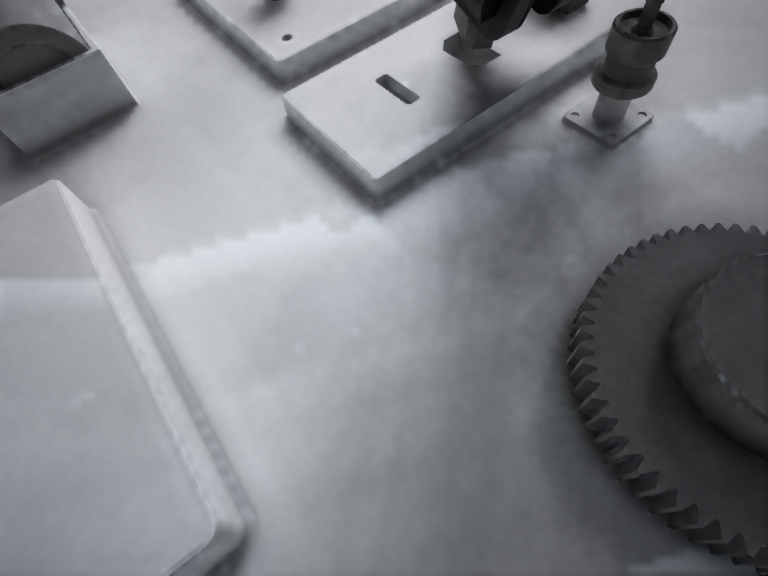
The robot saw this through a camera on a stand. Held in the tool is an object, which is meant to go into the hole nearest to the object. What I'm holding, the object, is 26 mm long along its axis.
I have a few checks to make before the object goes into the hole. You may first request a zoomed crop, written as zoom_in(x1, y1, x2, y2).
zoom_in(410, 0, 510, 100)
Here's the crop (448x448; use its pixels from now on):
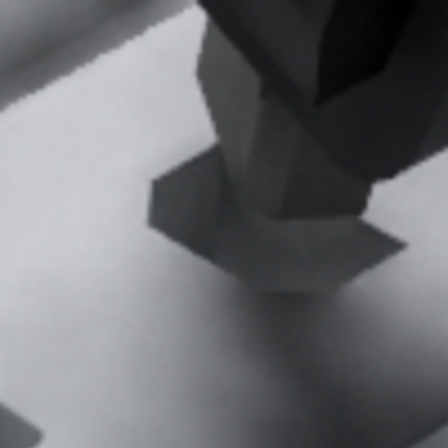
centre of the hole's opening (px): [256, 222]
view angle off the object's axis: 55°
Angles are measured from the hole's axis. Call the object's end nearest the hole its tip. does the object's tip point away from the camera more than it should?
yes
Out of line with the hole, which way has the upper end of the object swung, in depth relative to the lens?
Toward the lens
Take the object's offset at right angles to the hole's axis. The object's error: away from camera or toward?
Away from the camera.
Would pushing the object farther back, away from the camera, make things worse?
Yes
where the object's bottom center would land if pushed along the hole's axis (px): [270, 205]
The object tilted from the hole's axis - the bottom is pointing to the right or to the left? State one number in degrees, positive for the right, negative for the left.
-11
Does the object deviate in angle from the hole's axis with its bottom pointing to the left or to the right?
left
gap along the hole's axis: 5 mm
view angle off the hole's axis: 59°
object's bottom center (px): [274, 132]
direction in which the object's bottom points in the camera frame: [-0.06, 0.38, 0.92]
